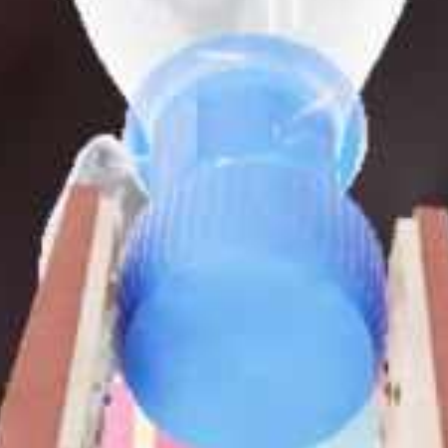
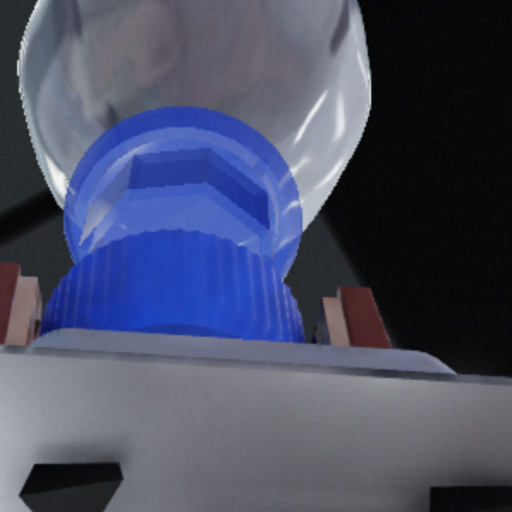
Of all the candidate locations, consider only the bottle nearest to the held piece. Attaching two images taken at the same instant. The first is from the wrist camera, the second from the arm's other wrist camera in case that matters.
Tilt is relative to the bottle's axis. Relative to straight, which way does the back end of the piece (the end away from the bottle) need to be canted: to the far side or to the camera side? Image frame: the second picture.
Camera side
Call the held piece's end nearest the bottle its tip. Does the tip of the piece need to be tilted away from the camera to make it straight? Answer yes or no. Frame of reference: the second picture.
yes
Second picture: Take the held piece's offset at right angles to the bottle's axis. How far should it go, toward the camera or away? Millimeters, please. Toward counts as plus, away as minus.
+3 mm
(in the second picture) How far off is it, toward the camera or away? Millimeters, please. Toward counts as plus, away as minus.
-3 mm
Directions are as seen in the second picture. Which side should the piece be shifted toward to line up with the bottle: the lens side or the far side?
the lens side
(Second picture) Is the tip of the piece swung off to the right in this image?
No.
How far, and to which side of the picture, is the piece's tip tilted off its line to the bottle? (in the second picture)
3° to the left
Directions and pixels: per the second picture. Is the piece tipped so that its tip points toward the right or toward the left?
Its tip points toward the left.
